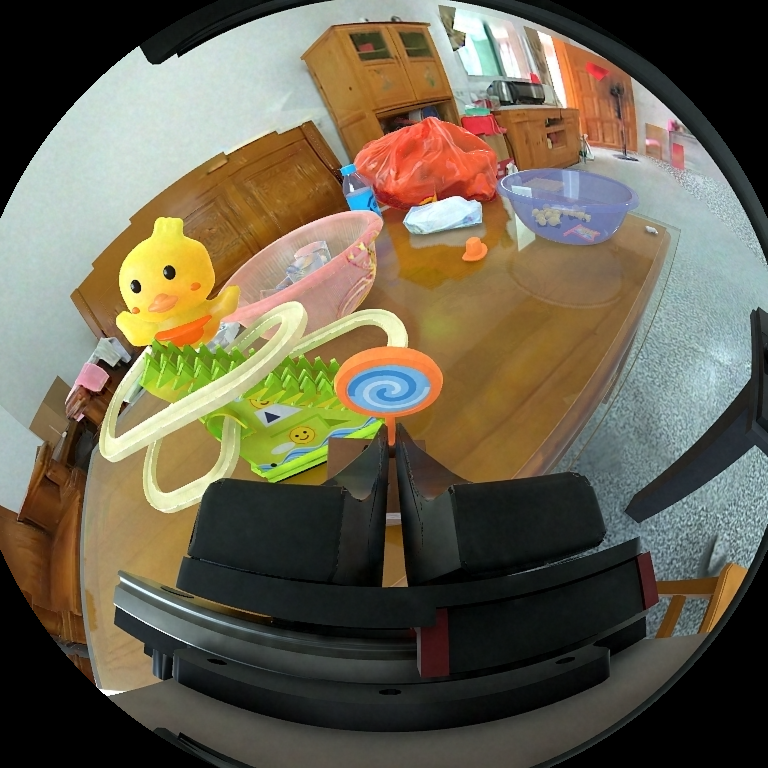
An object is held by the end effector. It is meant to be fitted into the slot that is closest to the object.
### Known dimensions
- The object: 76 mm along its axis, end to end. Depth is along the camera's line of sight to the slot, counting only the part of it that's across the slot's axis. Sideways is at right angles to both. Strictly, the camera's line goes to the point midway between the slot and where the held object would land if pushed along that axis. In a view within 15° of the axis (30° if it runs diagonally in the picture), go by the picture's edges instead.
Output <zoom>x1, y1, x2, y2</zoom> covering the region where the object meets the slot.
<zoom>340, 340, 490, 490</zoom>
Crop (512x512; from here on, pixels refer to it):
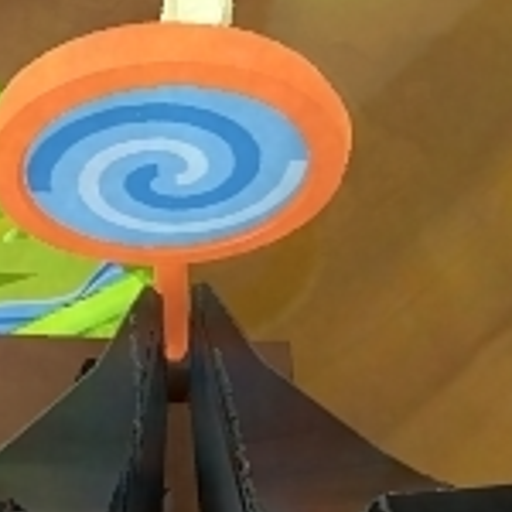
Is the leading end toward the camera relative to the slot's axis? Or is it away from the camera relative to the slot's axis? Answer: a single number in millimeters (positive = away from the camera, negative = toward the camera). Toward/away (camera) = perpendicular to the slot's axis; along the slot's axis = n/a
+5.6
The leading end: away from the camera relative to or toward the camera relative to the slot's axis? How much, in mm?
5.6 mm away
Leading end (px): [173, 350]
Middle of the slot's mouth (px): [150, 380]
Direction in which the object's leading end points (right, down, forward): [0.04, 0.58, 0.81]
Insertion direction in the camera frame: [-0.17, 0.51, 0.84]
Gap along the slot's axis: 2.7 mm
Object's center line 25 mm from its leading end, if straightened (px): [207, 290]
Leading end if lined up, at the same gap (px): [153, 375]
